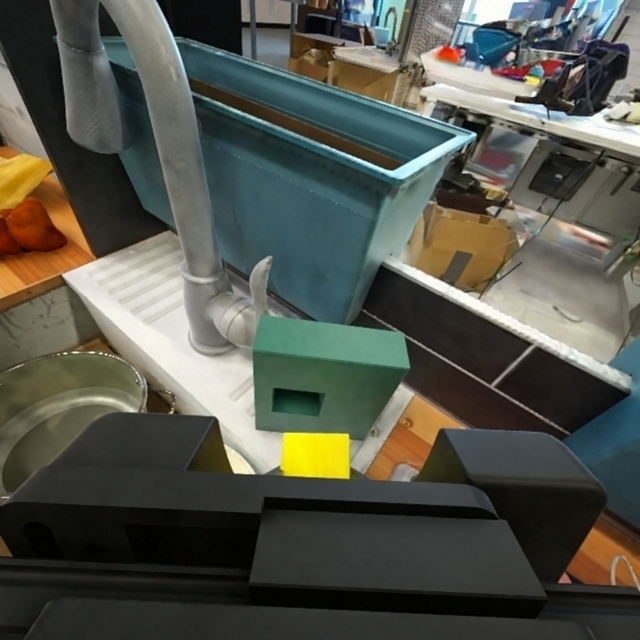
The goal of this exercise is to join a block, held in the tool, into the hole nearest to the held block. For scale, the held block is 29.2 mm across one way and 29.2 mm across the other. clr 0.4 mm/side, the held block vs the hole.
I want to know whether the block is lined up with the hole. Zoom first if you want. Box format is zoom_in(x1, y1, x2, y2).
zoom_in(220, 320, 430, 530)
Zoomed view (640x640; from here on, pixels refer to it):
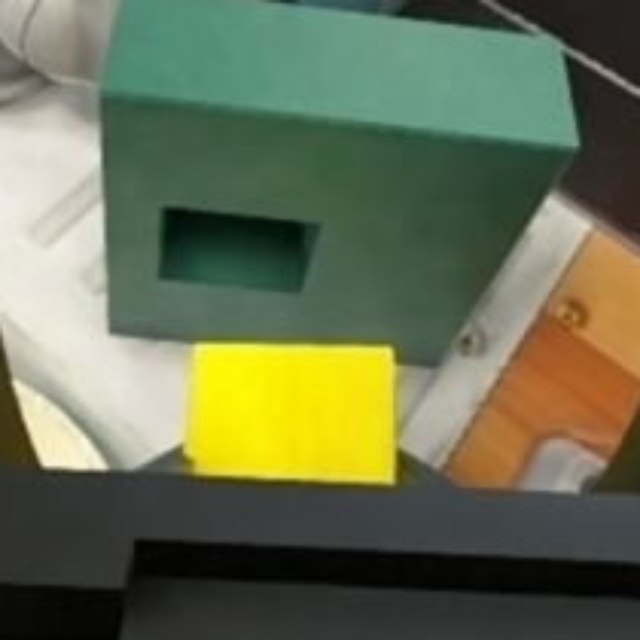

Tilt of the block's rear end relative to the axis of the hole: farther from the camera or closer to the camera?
Farther

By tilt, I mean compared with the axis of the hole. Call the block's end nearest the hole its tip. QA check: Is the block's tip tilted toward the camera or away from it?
The tip is tilted 8° toward the camera.

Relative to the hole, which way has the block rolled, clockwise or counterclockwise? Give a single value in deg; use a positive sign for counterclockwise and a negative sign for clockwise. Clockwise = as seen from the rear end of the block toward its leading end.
+13

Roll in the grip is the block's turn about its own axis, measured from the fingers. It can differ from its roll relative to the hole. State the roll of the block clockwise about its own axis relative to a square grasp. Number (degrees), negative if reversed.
-7

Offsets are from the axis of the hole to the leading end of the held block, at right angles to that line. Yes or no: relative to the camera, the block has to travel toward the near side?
No

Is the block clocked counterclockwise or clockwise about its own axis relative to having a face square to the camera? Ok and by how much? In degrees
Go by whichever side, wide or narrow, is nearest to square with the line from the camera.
Counterclockwise, 6°

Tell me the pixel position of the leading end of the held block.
(301, 368)

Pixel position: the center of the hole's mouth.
(235, 253)

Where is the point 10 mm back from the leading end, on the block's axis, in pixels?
(299, 437)

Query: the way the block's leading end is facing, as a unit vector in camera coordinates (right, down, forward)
[0.04, -0.82, 0.57]

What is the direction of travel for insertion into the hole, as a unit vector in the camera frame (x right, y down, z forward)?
[0.05, -0.73, 0.68]

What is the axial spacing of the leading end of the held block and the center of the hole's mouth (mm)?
29.7 mm

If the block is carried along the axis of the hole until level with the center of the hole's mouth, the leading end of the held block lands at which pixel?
(309, 204)
